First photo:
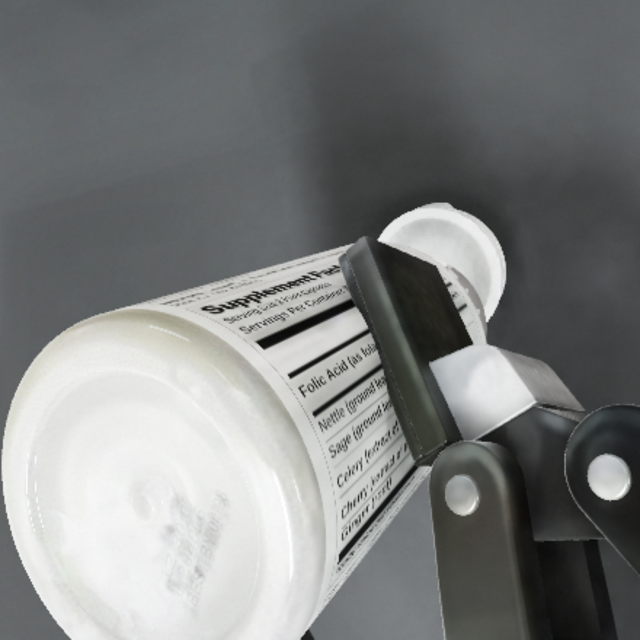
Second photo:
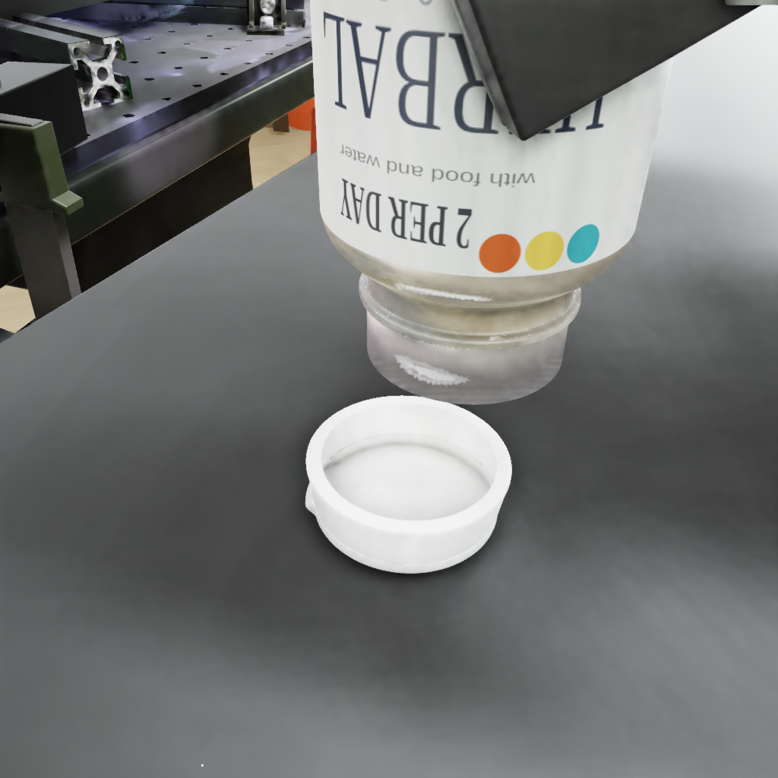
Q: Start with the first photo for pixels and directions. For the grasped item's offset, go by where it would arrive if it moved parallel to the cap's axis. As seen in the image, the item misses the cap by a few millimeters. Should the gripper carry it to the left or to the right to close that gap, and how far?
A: To the left, 5 mm

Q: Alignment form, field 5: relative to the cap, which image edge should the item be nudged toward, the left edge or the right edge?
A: Left edge

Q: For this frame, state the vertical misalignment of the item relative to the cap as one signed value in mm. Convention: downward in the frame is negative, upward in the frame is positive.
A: -7 mm

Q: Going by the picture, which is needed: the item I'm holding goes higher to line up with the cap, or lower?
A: higher

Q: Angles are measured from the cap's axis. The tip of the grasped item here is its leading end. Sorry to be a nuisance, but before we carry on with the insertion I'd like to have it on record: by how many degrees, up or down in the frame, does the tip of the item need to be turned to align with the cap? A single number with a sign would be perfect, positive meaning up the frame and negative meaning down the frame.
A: +1.6°

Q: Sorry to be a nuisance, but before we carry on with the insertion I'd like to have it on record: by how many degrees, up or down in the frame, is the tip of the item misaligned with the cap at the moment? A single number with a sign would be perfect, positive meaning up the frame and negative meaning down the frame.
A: -1.6°
